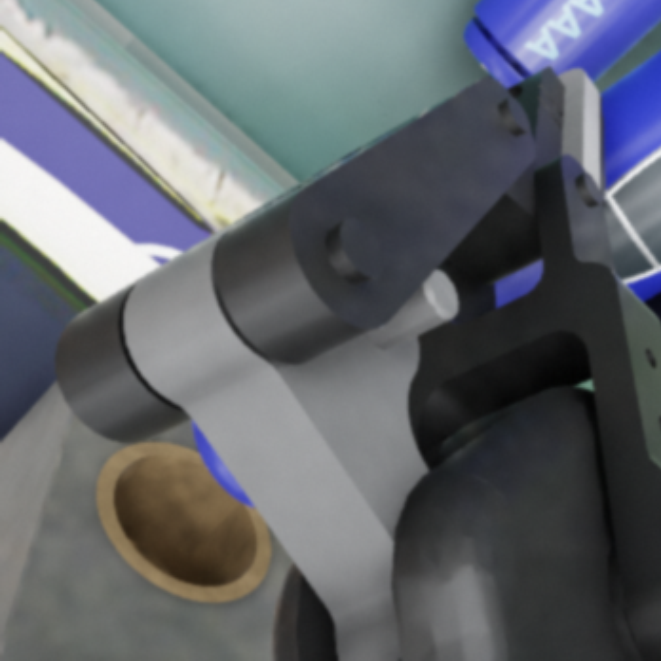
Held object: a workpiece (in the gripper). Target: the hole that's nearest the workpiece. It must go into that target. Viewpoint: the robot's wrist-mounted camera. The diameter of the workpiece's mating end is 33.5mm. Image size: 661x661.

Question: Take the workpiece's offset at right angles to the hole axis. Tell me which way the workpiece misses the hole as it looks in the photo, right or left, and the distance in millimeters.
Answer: Left, 2 millimeters
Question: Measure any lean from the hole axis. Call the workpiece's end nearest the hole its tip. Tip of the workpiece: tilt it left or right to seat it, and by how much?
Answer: Right by 12°
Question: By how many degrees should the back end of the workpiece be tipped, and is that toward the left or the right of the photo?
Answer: 12°, toward the left.
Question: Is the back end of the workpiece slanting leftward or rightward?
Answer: It slants rightward.
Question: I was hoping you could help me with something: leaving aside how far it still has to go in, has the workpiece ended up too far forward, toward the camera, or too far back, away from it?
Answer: forward
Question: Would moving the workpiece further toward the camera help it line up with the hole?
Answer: No
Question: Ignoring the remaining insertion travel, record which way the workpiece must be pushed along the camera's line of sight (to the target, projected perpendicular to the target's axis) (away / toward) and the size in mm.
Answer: Away, 15 mm
